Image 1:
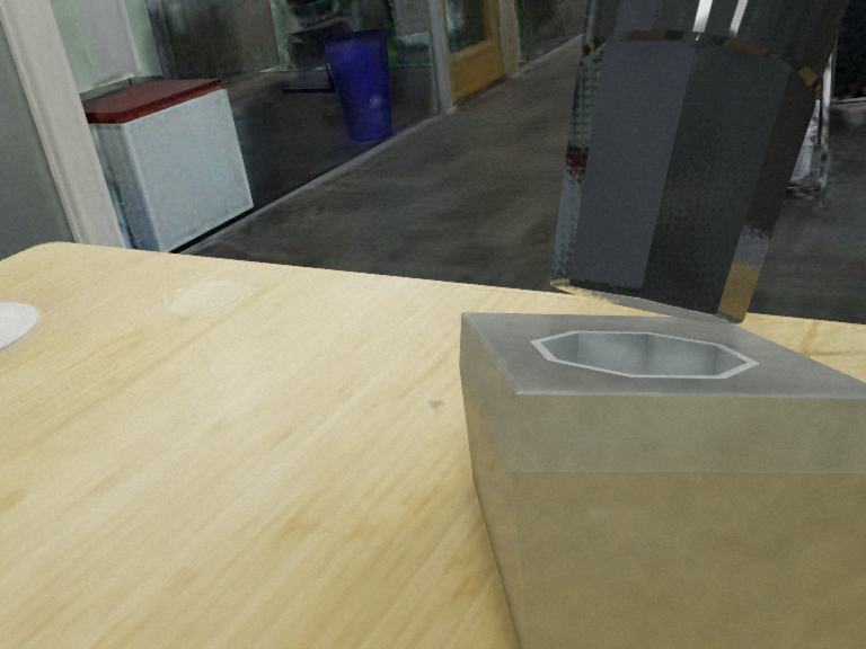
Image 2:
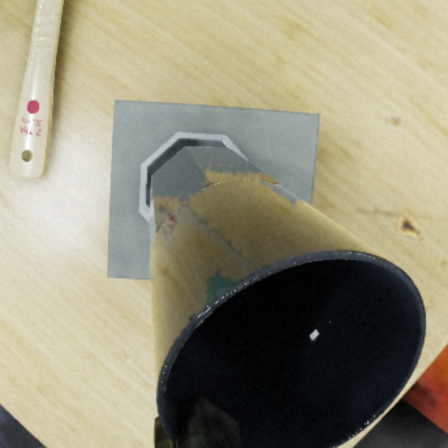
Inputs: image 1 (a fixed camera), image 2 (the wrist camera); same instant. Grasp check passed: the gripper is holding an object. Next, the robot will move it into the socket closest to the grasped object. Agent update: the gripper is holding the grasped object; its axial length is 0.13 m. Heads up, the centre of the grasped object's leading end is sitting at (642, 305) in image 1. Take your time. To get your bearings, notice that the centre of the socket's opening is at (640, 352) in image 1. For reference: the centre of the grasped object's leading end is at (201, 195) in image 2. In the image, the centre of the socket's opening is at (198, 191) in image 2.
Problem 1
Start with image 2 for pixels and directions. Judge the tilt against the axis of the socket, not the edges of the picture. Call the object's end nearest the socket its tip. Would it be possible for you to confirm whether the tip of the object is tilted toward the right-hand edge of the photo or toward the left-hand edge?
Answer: It is tilted toward the left-hand edge.
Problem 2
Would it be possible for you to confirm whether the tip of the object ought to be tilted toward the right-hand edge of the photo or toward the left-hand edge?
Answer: It ought to be tilted toward the right-hand edge.
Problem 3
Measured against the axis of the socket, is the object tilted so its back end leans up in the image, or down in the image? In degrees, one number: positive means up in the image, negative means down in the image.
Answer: -11.7
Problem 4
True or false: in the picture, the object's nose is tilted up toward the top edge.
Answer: True
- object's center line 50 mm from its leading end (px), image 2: (228, 243)
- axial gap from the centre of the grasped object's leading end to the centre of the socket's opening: 13.3 mm
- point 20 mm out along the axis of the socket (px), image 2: (201, 199)
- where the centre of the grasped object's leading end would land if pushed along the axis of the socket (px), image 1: (639, 351)
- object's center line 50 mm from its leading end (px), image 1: (682, 130)
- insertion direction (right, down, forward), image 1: [-0.04, 0.98, 0.19]
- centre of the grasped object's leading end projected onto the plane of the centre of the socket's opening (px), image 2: (199, 191)
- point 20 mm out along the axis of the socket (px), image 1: (646, 281)
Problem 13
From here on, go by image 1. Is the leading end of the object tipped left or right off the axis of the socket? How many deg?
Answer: left, 7.7 degrees
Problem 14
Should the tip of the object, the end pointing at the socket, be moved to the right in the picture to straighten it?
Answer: Yes
